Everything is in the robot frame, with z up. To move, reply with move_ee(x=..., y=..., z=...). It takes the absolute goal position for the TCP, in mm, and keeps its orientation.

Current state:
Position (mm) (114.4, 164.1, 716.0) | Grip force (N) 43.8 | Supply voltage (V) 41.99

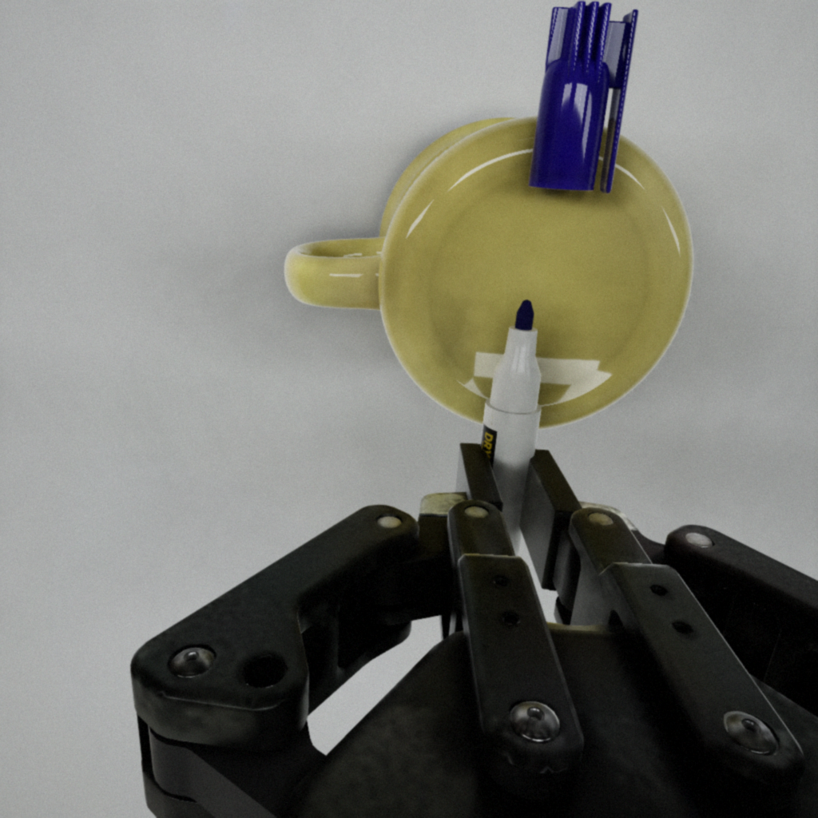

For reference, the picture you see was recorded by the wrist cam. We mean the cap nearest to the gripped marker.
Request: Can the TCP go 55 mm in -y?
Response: move_ee(x=114.4, y=109.1, z=716.0)
